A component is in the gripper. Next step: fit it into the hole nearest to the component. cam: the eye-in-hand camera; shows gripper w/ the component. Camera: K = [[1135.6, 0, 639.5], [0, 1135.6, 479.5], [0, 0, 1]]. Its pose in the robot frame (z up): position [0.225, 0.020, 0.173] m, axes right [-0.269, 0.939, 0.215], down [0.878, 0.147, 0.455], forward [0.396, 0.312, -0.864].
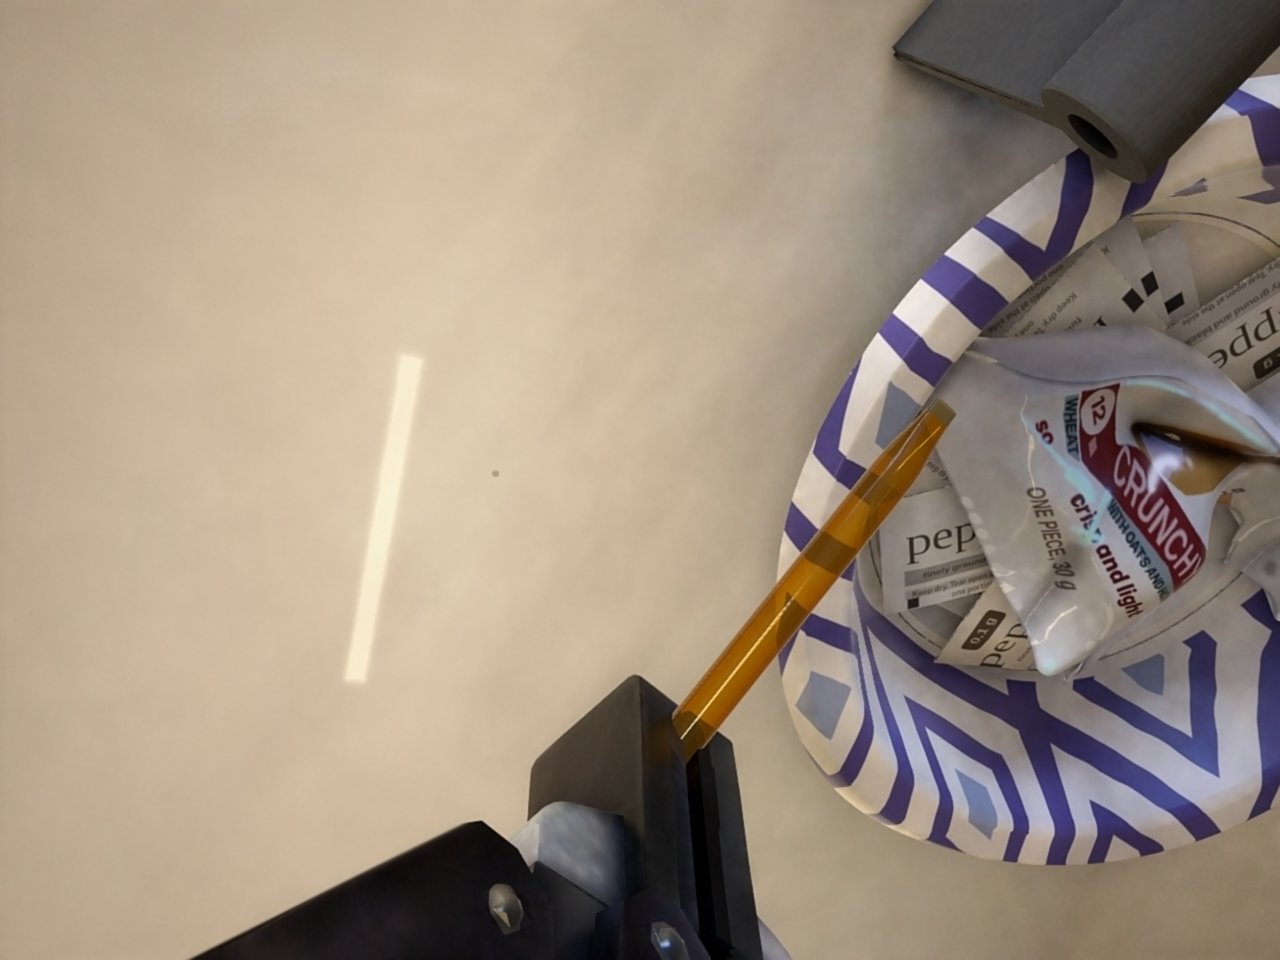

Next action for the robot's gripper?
Tilt the component's rear end 5 degrees left and 12 degrees away from the camera, pivoting on its leading end. Move the component 1.00 cm left. Then push it straight in.

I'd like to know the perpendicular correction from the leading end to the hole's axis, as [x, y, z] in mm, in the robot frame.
[-3.7, -7.3, -5.7]

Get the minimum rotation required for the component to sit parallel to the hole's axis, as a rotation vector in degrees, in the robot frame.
[6, 11, 2]

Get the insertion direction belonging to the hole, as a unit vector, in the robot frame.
[-0.89, 0.45, 0.00]

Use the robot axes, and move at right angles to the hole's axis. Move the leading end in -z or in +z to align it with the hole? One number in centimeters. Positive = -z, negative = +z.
0.57

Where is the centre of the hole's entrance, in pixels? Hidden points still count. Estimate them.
[1092, 136]

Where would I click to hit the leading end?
[946, 406]

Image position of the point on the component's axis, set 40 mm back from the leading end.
[746, 656]

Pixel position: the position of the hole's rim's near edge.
[1098, 129]

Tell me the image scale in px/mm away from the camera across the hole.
2.2

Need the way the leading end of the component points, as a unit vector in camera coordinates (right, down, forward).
[0.62, -0.78, 0.00]

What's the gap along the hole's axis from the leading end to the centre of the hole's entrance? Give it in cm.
3.46 cm

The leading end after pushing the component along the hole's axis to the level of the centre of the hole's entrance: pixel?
[1157, 191]

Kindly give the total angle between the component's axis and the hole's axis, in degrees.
13 degrees

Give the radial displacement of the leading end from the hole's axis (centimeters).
1.00 cm
